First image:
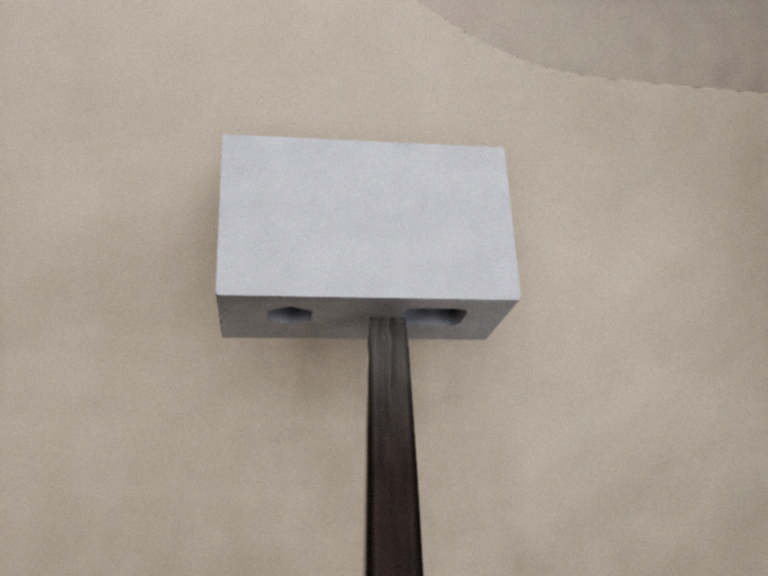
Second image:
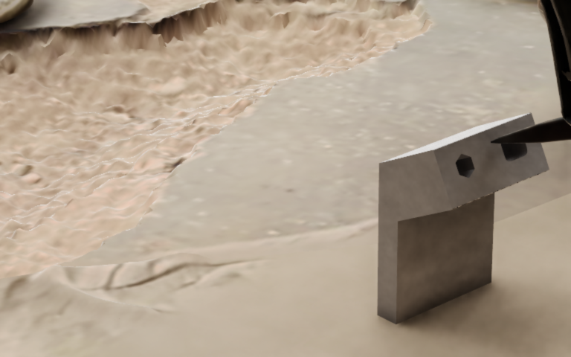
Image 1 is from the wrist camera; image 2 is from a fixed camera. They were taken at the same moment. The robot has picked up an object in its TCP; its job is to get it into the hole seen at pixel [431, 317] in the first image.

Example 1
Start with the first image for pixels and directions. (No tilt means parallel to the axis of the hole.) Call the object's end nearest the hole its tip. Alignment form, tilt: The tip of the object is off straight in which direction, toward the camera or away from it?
The tip is off straight by 3° toward the camera.

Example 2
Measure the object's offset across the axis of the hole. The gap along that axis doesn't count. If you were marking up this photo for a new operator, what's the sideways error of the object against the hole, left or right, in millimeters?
Left, 6.7 mm

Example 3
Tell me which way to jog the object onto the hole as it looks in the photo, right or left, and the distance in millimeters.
Right, 6.7 millimeters

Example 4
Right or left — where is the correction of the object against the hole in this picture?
Right

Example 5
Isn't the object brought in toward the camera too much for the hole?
Yes

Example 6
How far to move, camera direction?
5.5 mm away from the camera.
